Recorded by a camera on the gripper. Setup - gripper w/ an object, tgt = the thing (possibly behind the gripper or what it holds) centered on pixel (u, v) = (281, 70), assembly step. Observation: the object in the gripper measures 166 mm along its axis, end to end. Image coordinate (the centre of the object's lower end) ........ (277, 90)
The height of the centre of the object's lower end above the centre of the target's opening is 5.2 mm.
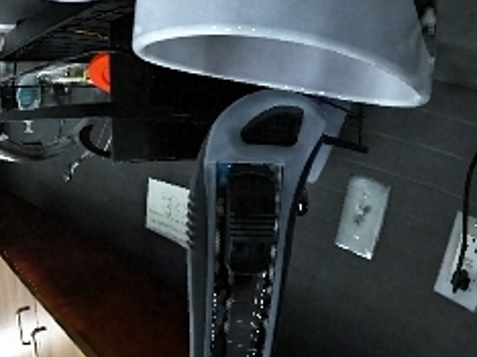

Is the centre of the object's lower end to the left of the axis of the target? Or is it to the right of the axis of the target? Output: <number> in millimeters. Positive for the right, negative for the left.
0
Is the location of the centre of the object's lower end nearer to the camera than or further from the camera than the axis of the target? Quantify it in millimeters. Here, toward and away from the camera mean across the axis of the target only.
Unclear from this view: probably between 2 mm further and 19 mm further. A closer look or another angle would help.
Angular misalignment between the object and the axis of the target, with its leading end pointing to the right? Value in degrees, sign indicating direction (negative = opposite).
-5
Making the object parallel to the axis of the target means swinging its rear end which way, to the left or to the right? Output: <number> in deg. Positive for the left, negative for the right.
5
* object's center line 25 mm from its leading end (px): (275, 162)
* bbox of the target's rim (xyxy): [143, 36, 415, 102]
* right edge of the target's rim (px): (409, 101)
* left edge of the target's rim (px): (149, 59)
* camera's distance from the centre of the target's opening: 12.3 cm
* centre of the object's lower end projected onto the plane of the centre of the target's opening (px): (279, 75)
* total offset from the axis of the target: 11 mm
